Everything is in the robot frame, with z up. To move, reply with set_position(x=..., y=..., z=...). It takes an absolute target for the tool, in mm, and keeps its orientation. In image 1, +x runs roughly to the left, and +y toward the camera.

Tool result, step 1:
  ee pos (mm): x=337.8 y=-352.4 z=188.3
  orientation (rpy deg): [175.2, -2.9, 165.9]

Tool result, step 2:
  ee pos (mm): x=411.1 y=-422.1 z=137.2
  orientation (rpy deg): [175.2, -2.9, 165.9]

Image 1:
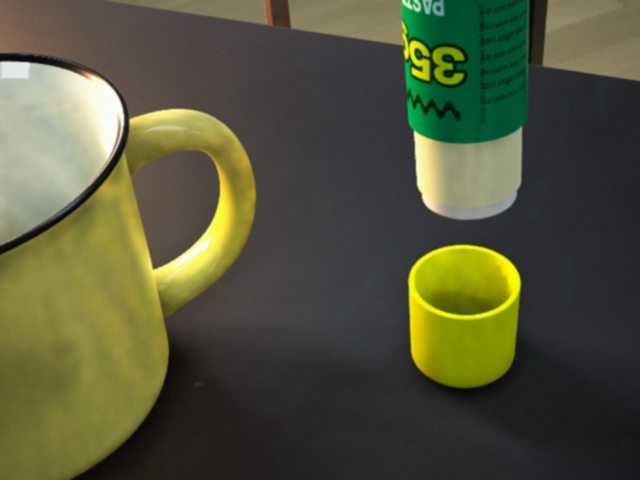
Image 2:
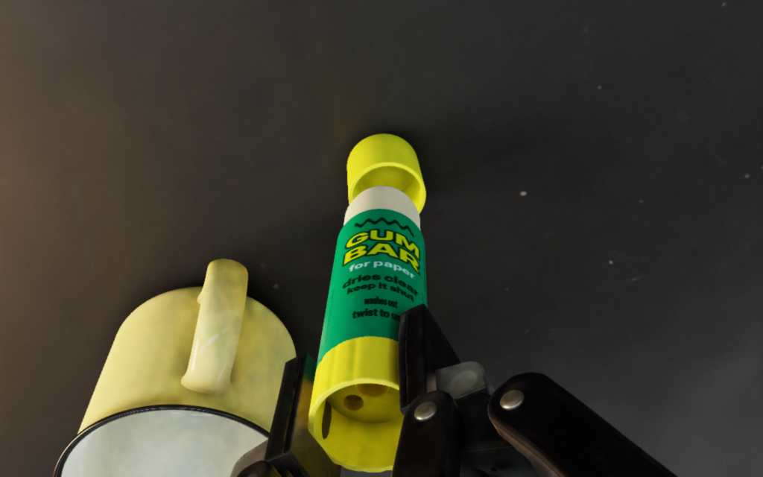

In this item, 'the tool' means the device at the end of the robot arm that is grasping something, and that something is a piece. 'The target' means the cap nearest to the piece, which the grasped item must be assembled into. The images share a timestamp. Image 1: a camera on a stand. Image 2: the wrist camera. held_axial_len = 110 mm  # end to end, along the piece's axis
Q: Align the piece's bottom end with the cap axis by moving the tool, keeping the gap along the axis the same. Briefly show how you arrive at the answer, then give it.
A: Now at x=411.1 y=-422.1 z=137.2
Move by x=1.4 y=6.6 z=0.0
x: 411.1 + 1.4 = 412.5
y: -422.1 + 6.6 = -415.5
z: 137.2 + 0.0 = 137.2
So: set_position(x=412.5, y=-415.5, z=137.2)

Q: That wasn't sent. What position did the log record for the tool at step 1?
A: x=337.8 y=-352.4 z=188.3

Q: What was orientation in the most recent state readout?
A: [175.2, -2.9, 165.9]
